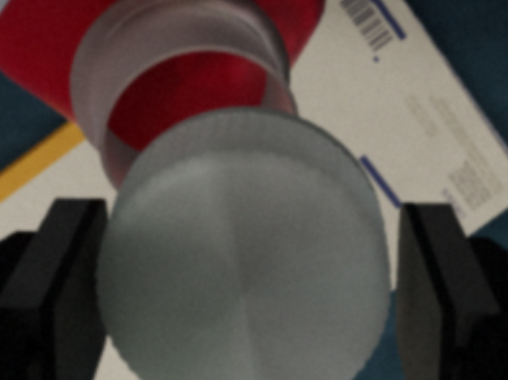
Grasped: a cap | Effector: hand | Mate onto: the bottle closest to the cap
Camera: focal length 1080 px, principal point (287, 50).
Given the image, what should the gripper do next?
Swing the cap's back end 10.0° right and 14.8° away from the camera, pivoting on its leading end. Move the cap 2 mm left and 4 mm towards the camera. Then push it straight on.
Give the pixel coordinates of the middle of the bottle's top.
(201, 138)
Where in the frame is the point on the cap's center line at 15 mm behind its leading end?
(245, 281)
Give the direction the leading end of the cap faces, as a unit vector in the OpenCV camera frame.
[-0.01, -0.25, 0.97]
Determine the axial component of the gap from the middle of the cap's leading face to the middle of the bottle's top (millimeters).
24 mm
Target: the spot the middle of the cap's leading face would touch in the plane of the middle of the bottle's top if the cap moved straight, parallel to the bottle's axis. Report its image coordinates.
(218, 154)
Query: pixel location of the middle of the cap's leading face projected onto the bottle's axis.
(230, 218)
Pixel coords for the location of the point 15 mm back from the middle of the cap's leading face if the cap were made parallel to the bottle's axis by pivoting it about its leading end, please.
(271, 297)
